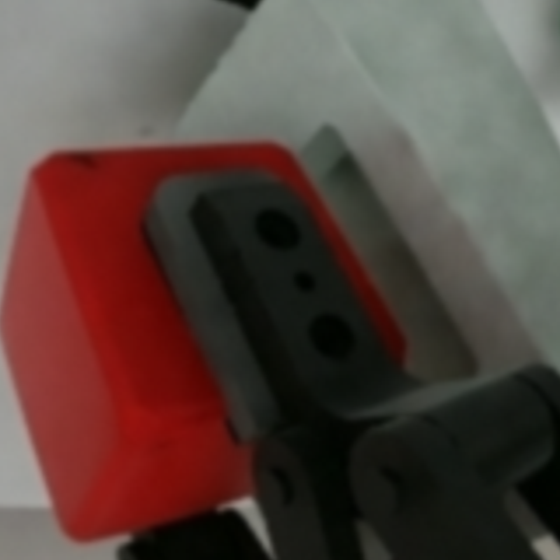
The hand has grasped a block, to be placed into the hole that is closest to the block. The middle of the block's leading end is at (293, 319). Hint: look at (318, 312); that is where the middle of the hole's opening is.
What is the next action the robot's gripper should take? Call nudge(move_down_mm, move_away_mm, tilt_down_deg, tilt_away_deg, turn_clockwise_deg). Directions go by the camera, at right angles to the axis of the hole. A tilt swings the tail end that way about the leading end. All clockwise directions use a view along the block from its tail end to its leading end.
nudge(0.1, 0.4, 5, -7, 8)
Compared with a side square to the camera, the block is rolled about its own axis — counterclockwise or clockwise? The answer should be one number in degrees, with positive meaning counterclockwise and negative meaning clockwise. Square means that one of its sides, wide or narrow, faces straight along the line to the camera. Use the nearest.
28
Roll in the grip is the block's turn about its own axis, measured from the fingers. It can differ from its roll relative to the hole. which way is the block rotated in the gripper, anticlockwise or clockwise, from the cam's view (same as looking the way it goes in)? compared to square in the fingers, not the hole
anticlockwise
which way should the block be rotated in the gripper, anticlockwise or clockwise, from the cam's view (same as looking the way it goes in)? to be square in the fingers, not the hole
clockwise
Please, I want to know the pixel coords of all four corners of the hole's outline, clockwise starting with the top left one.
(329, 117), (484, 372), (306, 477), (199, 267)
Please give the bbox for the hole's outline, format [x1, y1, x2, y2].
[199, 117, 484, 477]
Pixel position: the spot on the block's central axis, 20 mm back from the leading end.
(198, 338)
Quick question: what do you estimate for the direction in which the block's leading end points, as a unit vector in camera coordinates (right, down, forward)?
[0.86, -0.07, 0.51]
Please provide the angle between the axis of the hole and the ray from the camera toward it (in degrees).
46 deg
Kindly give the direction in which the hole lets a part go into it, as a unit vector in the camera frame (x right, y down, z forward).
[0.77, -0.10, 0.63]
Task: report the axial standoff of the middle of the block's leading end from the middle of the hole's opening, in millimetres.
7.0 mm
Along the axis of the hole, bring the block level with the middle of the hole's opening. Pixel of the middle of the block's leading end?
(320, 311)
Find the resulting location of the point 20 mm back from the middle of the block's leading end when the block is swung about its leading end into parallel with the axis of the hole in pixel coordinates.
(208, 345)
